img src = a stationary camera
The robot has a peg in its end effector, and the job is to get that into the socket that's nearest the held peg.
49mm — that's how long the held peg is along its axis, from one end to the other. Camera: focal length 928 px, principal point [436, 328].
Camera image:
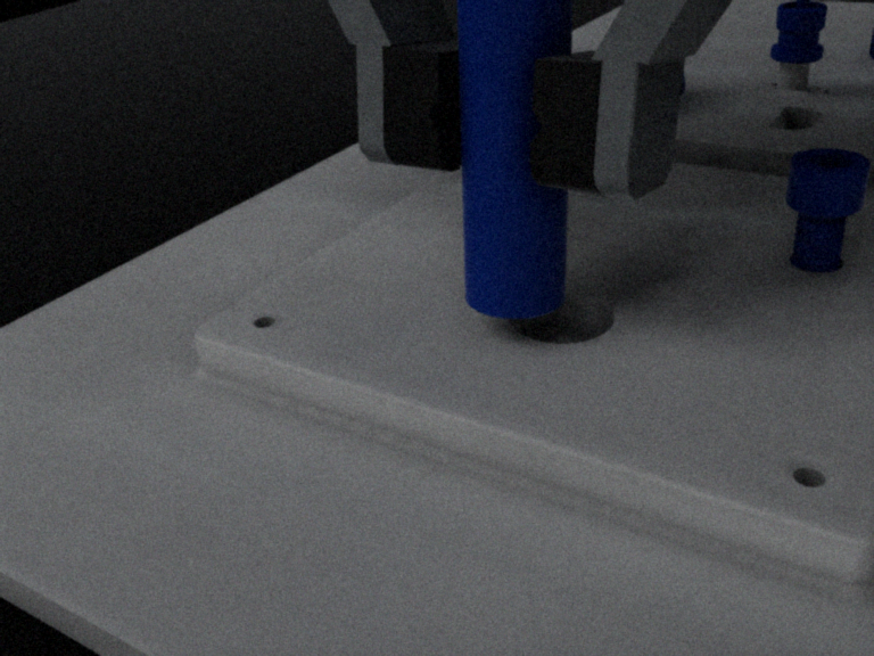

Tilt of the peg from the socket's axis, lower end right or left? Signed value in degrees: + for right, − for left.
-1.3

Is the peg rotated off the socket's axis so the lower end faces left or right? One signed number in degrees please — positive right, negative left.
-1.3

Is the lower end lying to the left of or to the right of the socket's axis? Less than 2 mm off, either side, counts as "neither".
Left

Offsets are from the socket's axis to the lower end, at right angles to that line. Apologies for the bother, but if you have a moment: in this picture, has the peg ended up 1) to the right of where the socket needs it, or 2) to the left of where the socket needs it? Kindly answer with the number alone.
2

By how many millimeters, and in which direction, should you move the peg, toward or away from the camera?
4.2 mm away from the camera

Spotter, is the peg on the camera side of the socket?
Yes

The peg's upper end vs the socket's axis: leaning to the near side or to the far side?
Far side

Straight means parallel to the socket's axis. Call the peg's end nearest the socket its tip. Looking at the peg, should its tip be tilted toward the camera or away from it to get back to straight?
away

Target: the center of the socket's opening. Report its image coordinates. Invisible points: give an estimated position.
[561, 316]

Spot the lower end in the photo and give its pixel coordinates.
[515, 299]

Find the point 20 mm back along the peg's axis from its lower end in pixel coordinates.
[515, 179]

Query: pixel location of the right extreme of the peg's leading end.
[565, 299]

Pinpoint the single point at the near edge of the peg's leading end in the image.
[514, 320]

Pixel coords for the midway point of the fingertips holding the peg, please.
[510, 181]

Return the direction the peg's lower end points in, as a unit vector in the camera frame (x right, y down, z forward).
[0.04, 0.90, 0.44]

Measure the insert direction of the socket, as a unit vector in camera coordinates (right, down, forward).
[0.07, 0.87, 0.50]

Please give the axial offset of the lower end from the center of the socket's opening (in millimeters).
5.7

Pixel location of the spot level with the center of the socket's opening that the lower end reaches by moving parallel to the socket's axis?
[515, 329]
